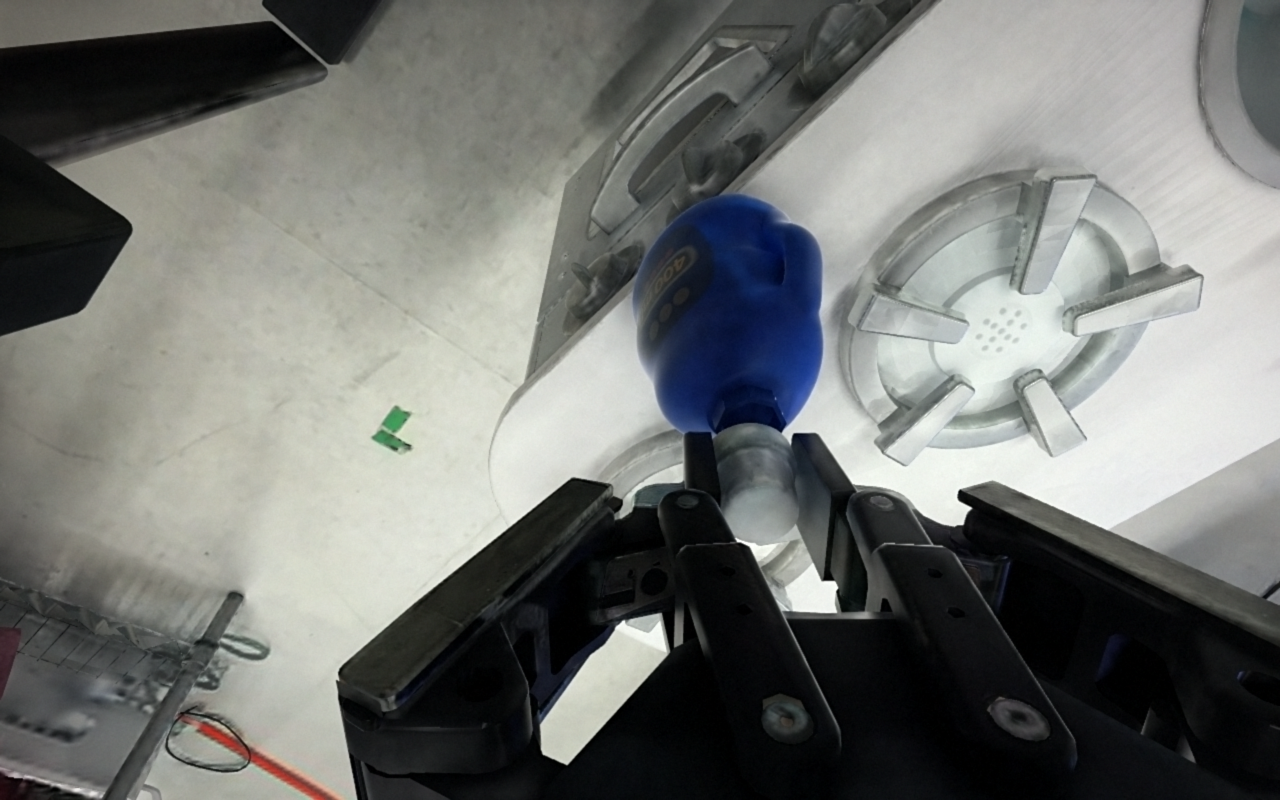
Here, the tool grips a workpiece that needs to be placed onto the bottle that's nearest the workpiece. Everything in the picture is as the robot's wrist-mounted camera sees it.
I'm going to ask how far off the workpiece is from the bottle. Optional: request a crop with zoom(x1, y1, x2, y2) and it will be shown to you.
zoom(670, 360, 860, 550)
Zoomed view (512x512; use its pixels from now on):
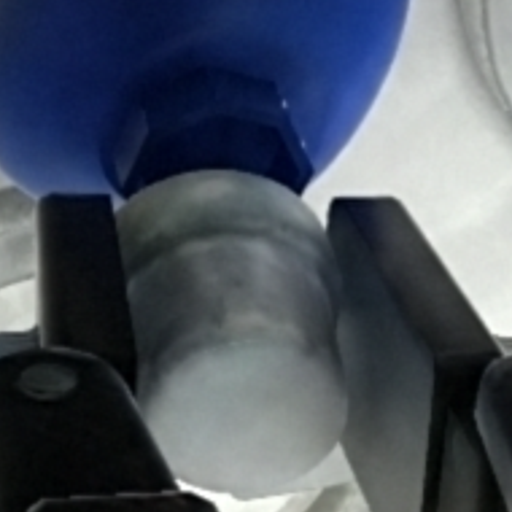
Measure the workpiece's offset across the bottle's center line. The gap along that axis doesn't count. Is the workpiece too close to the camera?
No.
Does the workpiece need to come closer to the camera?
Yes.
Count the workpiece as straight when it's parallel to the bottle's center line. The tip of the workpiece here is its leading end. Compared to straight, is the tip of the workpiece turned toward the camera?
No
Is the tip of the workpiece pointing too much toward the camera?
No
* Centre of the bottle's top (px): (218, 182)
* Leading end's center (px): (208, 270)
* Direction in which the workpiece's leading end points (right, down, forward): [0.01, -0.48, 0.88]
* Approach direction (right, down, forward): [-0.04, -0.56, 0.82]
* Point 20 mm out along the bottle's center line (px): (257, 312)
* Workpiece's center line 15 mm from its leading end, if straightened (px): (236, 372)
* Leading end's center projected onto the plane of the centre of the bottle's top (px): (198, 236)
